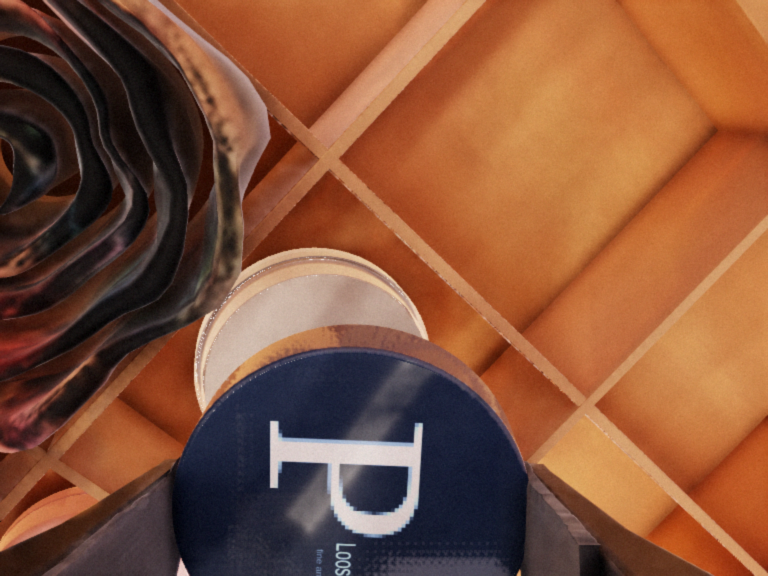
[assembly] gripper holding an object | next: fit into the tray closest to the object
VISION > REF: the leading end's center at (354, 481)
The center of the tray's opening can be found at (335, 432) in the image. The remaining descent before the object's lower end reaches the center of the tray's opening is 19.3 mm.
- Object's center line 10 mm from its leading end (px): (352, 508)
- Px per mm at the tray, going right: 4.6
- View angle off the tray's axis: 27 deg
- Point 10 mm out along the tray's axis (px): (342, 453)
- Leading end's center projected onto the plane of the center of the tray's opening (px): (340, 436)
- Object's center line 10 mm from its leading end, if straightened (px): (364, 508)
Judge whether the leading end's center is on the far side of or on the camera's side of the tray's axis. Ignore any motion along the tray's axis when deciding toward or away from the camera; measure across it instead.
Far side
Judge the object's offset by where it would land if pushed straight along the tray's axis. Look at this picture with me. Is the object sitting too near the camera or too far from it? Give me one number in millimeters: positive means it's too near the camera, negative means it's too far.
-1.5 mm
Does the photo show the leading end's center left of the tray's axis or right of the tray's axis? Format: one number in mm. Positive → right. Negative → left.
0.6
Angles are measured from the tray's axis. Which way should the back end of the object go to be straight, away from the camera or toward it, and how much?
Away from the camera, 5 degrees.
